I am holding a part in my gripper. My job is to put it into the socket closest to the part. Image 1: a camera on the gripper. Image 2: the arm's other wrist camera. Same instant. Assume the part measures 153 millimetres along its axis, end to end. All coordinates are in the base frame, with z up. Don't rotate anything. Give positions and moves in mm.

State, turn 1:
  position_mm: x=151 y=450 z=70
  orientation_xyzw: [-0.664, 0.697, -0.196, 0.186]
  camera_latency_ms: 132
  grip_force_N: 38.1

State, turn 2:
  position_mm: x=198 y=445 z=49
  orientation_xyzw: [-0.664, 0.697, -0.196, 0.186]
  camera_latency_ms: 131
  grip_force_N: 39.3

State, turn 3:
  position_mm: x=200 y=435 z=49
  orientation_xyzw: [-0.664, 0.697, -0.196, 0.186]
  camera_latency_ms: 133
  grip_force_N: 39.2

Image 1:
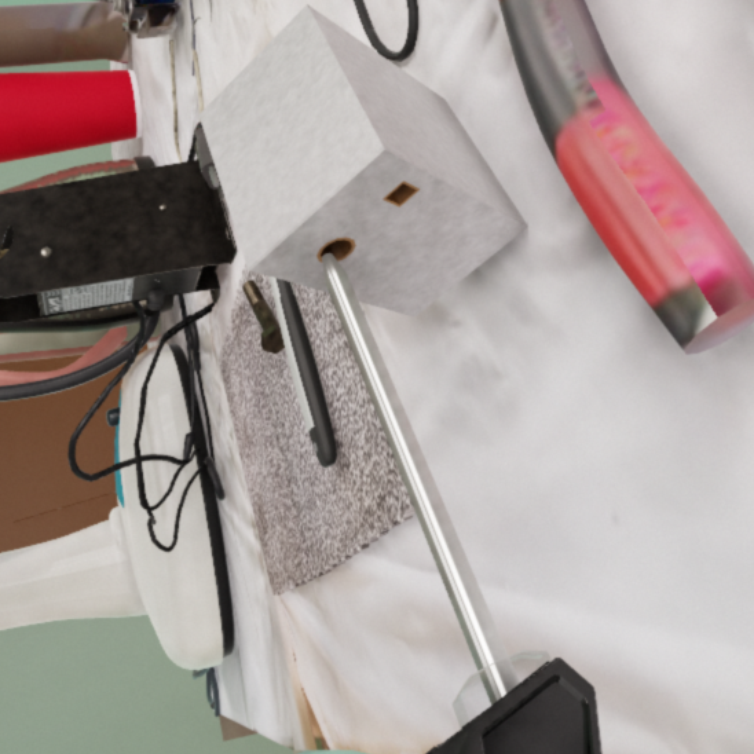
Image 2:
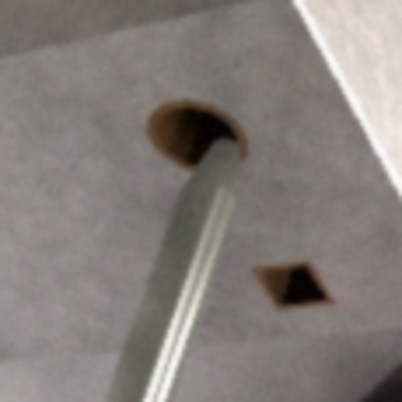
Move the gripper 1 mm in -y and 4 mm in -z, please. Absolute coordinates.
x=200 y=434 z=45
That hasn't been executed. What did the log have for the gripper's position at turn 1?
x=151 y=450 z=70
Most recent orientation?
[-0.664, 0.697, -0.196, 0.186]
